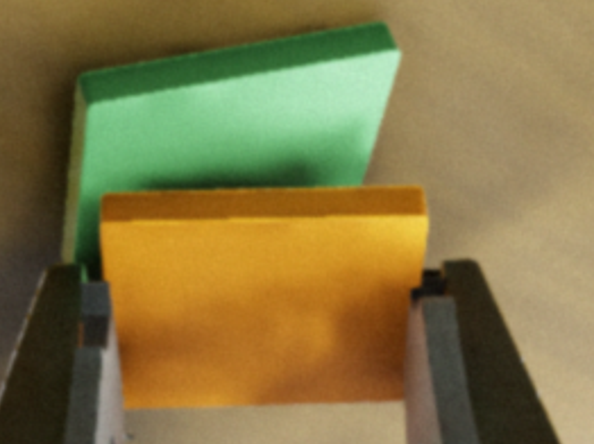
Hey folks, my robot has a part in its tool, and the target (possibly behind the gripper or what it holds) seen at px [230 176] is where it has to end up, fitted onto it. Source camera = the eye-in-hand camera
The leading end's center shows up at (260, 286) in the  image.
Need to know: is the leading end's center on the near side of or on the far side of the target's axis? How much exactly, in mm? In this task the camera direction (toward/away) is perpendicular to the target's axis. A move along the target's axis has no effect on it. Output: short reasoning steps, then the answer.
Leading end at (260, 286), target at (230, 176)
Gap along the axis ≈ 5.6 mm
Pushed straight on, it lands at (238, 229)
Its miss has a component of 52.6 px to the far side
Scale that way ≈ 6.39 px/mm
Offset = 52.6 / 6.39 = 8.2 mm
So: far side, 8.2 mm
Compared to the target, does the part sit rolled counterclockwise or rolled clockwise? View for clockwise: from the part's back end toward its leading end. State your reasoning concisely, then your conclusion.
Across its leading end, its midline runs from (107, 290) to (412, 282)
Matched to the target, that would run from (107, 280) to (410, 292)
So it's rolled about 6° counterclockwise
So: counterclockwise
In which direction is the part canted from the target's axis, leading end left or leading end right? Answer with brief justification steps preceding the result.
Leading end at (260, 286)
10 mm back along its center line: (266, 391)
If it were straight, that would be at (301, 393)
The difference has a component of 31.8 px left
At about 12.97 px/mm, that's 31.8 / 12.97 = 2.5 mm
Its back end leans asin(2.5 / 10) = 14° that way, so its leading end points right
So: right
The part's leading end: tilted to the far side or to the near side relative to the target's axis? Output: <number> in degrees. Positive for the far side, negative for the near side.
10
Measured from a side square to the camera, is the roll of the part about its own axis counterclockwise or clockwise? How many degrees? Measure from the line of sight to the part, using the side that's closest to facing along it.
clockwise, 3 degrees
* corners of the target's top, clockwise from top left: (87, 106), (405, 49), (348, 234), (69, 292)
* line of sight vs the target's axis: 58 degrees
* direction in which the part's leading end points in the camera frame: [-0.02, -0.70, 0.72]
